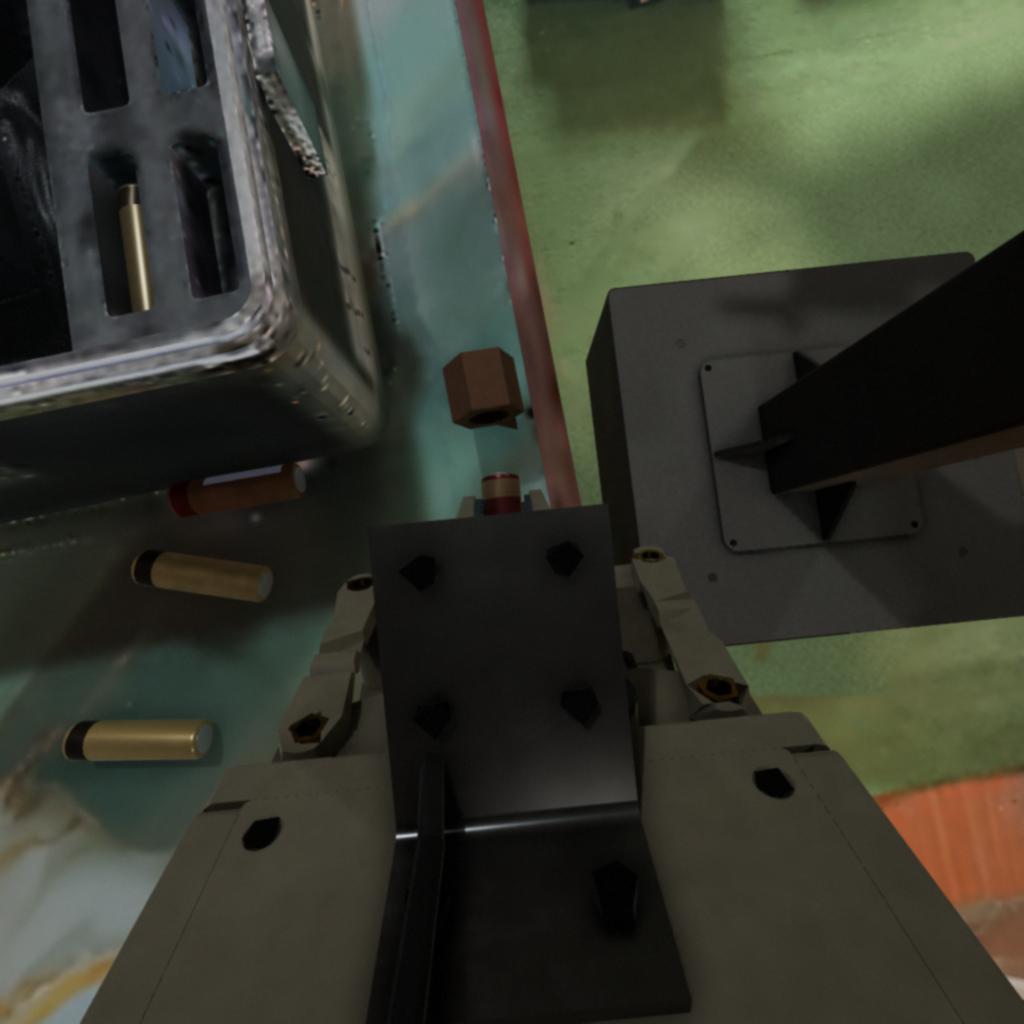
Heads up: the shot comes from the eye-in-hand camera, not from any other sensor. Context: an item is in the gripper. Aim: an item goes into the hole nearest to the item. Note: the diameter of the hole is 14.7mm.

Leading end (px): (499, 473)
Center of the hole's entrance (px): (489, 417)
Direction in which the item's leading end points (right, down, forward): [-0.09, -0.99, 0.09]
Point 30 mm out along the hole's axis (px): (505, 498)
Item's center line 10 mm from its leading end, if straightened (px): (504, 499)
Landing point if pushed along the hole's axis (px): (488, 420)
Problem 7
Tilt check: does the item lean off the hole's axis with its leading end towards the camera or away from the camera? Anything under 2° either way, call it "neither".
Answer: neither
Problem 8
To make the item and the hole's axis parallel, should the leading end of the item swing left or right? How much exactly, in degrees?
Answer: 6° left
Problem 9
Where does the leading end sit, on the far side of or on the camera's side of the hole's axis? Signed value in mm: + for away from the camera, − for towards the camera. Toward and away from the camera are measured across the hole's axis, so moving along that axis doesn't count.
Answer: 3
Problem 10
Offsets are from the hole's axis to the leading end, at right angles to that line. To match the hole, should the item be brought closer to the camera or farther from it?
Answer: Closer
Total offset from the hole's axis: 3 mm
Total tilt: 6°
